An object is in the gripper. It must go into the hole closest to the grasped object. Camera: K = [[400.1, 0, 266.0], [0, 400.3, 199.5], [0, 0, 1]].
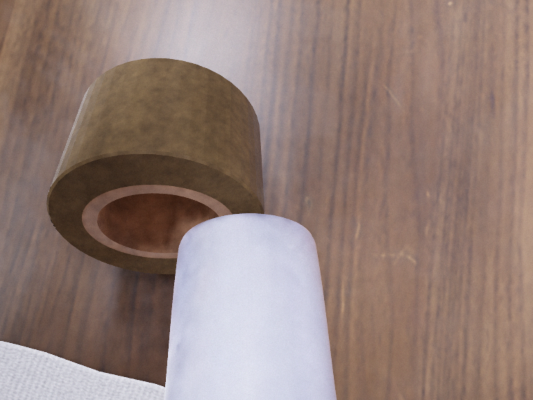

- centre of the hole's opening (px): (161, 226)
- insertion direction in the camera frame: [-0.05, -0.79, 0.61]
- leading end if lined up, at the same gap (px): (155, 265)
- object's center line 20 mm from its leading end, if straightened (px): (249, 320)
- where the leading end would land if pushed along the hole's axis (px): (246, 205)

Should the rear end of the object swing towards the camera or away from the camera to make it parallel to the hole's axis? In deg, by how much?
0°

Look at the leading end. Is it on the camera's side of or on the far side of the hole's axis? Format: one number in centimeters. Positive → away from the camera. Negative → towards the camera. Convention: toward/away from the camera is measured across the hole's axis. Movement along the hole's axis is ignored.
-1.25

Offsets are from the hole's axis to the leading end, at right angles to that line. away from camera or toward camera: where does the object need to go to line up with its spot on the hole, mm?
away from camera, 12.5 mm

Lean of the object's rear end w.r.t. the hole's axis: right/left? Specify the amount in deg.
0°
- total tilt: 1°
